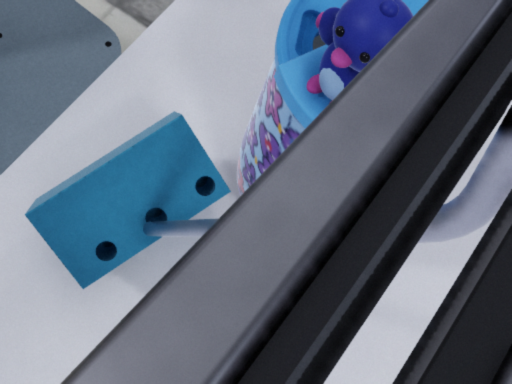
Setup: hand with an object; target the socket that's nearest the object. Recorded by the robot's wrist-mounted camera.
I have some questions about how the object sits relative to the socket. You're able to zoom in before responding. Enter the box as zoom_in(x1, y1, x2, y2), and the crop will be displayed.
zoom_in(100, 170, 200, 270)
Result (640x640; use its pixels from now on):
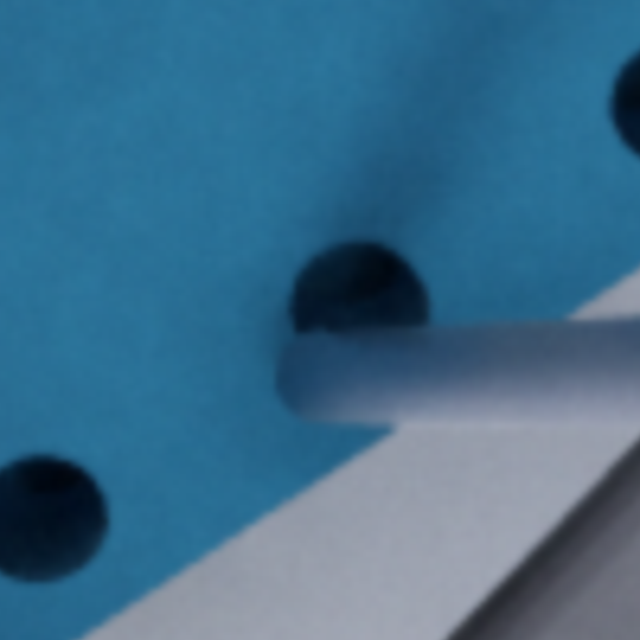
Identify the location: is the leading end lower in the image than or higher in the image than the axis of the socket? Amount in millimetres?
3 mm lower
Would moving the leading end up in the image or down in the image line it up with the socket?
Up
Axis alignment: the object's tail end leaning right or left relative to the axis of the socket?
Right
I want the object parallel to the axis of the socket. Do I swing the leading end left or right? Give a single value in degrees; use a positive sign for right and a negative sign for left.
+15
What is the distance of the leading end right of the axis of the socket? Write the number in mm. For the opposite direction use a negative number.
-3
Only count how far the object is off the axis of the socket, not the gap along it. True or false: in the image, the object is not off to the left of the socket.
False
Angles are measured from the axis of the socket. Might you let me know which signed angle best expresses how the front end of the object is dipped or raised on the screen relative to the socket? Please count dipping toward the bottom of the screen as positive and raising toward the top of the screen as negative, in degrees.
+15°
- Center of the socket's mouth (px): (361, 309)
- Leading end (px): (319, 377)
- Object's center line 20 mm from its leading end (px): (422, 366)
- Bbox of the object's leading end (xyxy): [274, 330, 364, 424]
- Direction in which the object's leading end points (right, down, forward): [-0.48, 0.09, 0.88]
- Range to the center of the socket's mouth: 23.1 cm
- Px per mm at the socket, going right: 15.5
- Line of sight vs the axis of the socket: 14 degrees
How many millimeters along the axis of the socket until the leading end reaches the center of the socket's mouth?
Can't tell exactly when looking along the axis: about 0 to 17 mm. A side view would settle it.
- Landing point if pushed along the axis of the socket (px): (315, 357)
